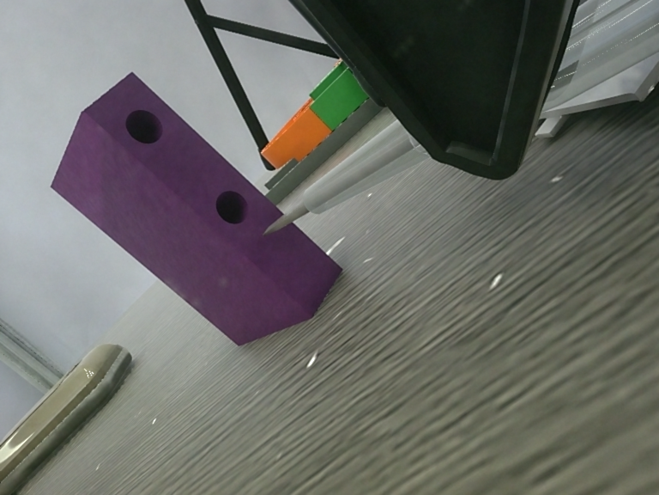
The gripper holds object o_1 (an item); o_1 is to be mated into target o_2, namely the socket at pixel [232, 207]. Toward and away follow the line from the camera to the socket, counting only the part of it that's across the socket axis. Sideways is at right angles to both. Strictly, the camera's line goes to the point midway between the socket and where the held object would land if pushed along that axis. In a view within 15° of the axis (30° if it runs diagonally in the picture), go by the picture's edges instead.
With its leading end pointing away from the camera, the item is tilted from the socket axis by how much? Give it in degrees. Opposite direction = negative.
1
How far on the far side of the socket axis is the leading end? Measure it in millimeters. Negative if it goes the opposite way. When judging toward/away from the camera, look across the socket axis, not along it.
2
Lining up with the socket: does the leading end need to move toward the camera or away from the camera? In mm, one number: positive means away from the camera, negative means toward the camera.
-2
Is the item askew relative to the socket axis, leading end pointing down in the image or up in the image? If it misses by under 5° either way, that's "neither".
neither
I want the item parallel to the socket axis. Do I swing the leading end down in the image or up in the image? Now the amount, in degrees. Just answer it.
1° down
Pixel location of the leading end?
x=266, y=231
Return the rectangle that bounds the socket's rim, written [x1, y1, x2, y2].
[216, 190, 248, 223]
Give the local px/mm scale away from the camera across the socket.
3.5
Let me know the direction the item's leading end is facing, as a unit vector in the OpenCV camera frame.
[-0.53, 0.26, 0.80]
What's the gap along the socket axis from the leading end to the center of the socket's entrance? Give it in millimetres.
3 mm
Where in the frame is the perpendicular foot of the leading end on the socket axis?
x=236, y=203
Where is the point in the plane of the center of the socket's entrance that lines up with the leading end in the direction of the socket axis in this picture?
x=261, y=235
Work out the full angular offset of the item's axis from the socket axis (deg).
2
